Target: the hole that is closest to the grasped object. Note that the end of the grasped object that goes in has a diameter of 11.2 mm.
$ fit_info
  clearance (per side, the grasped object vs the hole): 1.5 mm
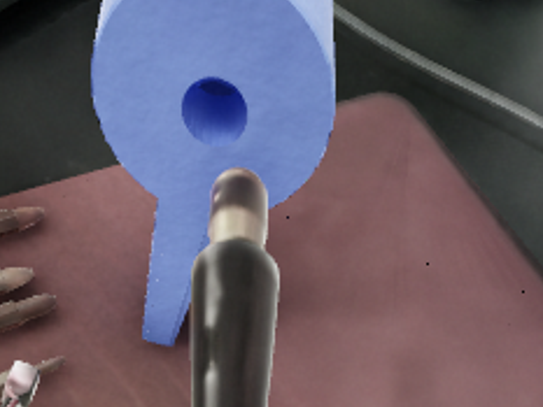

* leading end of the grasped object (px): (239, 189)
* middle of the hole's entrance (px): (214, 113)
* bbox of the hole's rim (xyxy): [181, 77, 247, 146]
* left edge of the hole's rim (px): (181, 109)
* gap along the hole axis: 24.3 mm
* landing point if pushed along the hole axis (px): (243, 107)
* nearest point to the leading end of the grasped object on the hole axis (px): (209, 195)
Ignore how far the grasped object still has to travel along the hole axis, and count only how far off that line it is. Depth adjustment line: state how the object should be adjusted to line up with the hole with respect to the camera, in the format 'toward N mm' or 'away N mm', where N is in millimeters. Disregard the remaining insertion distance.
away 2.0 mm
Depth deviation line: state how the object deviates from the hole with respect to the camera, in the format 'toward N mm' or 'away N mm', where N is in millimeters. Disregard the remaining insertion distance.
toward 2.0 mm
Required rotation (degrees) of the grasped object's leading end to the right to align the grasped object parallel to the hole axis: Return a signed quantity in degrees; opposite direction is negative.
-1
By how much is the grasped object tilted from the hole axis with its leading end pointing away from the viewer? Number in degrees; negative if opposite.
1
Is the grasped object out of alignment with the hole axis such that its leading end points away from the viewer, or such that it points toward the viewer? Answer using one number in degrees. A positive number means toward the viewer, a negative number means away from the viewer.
-1
